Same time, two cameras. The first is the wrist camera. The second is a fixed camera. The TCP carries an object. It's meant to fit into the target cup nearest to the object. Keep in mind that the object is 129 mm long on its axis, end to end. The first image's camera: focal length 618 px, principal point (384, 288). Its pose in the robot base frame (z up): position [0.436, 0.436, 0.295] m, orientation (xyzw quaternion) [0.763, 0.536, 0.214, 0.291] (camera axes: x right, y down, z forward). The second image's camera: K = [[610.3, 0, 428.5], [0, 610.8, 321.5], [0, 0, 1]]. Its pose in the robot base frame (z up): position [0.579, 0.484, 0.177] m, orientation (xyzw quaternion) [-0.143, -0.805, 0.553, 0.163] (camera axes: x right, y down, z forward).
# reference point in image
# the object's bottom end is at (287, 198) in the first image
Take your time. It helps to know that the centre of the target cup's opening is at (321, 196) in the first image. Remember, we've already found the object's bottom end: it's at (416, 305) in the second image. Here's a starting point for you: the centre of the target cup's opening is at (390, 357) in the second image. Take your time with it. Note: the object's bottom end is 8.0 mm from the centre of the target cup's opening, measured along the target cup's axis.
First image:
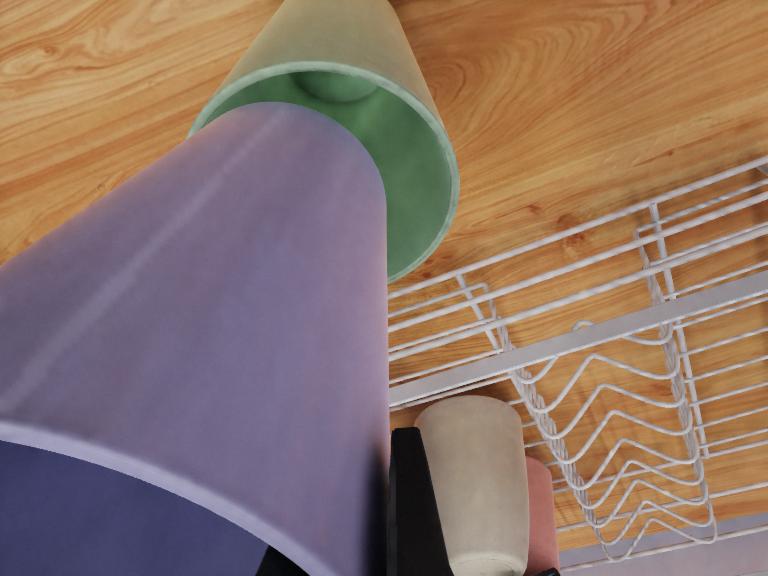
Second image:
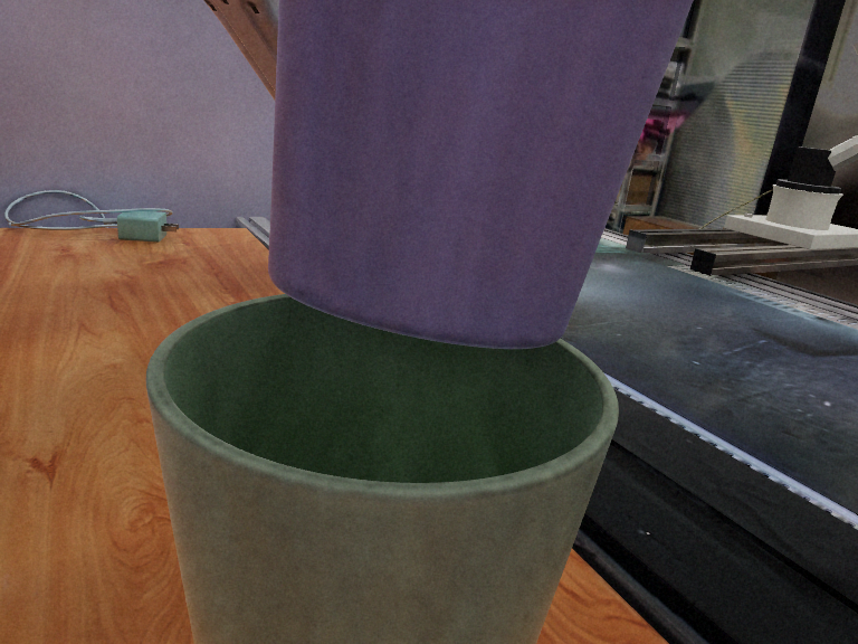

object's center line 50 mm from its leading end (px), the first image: (239, 295)
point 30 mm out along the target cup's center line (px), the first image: (314, 256)
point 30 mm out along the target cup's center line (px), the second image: (404, 205)
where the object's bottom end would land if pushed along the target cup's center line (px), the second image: (412, 341)
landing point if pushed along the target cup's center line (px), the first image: (289, 183)
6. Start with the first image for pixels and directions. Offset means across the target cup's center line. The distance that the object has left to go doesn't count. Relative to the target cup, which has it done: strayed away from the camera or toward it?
toward
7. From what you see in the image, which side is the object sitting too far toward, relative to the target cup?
The left
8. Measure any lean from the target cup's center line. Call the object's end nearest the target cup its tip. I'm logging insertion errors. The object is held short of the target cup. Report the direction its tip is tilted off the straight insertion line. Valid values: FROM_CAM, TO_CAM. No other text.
FROM_CAM
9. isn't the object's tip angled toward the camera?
no
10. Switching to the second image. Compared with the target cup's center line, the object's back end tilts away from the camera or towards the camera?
away
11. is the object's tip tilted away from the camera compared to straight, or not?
no
